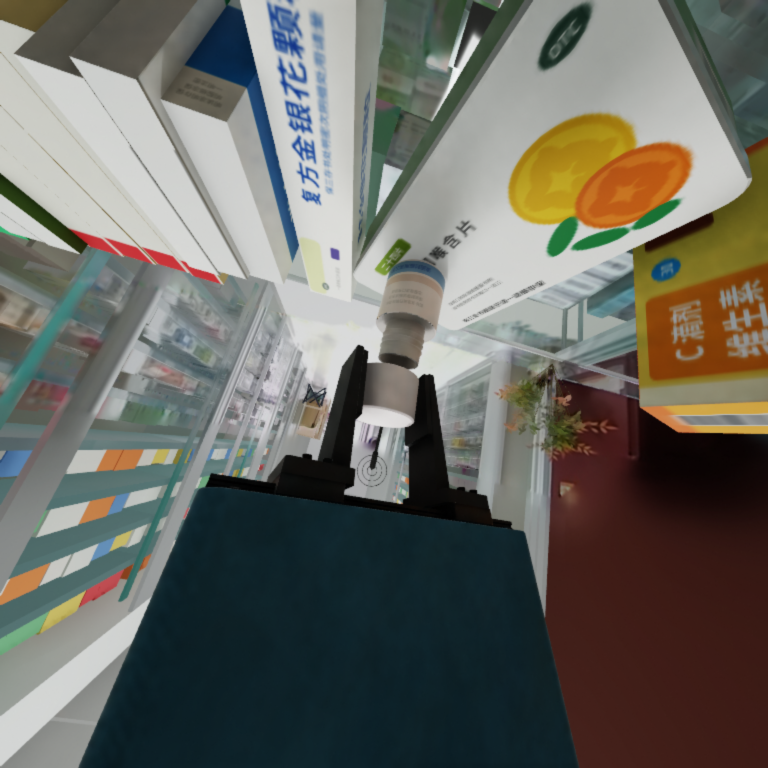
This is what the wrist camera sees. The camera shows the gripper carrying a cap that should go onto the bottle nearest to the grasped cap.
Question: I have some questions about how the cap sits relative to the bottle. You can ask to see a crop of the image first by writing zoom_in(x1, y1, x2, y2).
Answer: zoom_in(340, 320, 450, 430)
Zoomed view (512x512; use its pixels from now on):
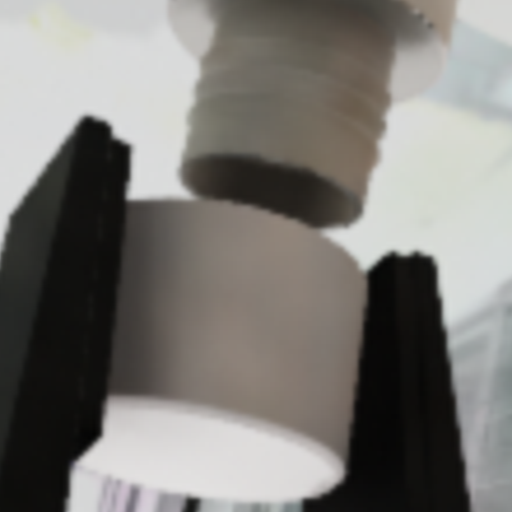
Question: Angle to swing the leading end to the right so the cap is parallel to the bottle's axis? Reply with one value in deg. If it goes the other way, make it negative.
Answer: 3
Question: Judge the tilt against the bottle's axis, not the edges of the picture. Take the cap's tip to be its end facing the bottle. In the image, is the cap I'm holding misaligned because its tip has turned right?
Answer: No
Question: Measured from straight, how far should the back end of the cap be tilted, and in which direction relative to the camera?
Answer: 7°, away from the camera
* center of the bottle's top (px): (269, 194)
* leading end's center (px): (217, 268)
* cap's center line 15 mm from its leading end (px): (199, 372)
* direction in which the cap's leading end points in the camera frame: [0.16, -0.91, 0.38]
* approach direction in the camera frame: [0.22, -0.94, 0.27]
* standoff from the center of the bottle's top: 12.0 mm
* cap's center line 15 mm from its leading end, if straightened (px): (192, 374)
